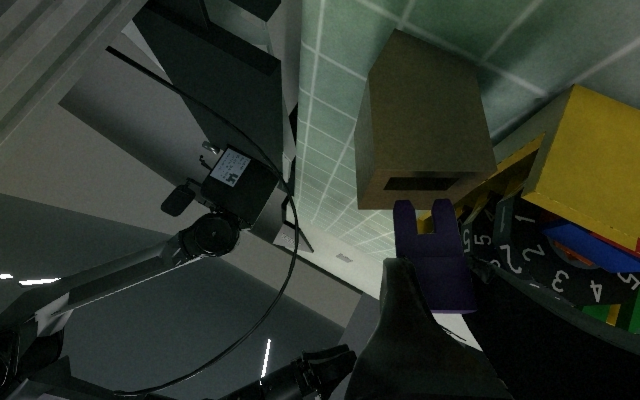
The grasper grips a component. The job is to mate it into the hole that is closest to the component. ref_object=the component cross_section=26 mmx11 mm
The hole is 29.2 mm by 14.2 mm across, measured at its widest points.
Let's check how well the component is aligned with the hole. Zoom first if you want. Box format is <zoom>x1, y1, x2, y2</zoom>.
<zoom>300, 150, 500, 350</zoom>
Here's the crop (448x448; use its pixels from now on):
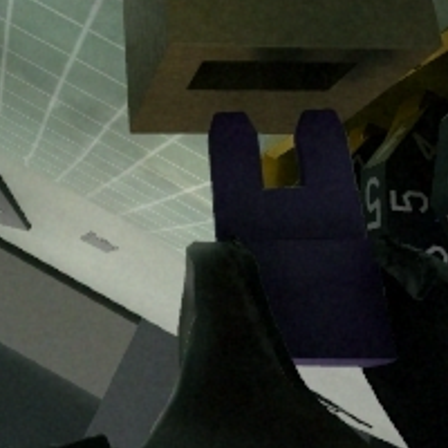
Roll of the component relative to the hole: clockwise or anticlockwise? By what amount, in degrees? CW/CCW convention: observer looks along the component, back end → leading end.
anticlockwise, 9°
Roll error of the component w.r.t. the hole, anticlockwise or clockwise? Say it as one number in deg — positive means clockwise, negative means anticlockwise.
-9
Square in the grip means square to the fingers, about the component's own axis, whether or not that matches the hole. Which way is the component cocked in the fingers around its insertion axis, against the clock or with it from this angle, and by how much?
Against the clock, 9°
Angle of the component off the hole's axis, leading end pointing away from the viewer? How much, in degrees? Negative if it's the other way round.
6
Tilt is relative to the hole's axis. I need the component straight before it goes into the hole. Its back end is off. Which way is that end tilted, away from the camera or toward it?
Toward the camera.
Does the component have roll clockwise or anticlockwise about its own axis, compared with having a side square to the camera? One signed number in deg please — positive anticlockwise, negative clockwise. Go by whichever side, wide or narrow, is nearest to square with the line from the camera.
-12
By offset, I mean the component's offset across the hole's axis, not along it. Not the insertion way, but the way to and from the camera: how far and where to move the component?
6 mm closer to the camera
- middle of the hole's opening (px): x=268, y=76
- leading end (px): x=272, y=112
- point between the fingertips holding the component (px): x=296, y=273
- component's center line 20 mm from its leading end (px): x=285, y=209
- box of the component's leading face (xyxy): [210, 106, 337, 118]
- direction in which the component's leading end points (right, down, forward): [0.03, -0.90, 0.44]
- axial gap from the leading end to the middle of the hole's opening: 5 mm
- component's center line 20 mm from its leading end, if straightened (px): x=285, y=212
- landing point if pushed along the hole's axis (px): x=269, y=88
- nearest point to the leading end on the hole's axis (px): x=271, y=101
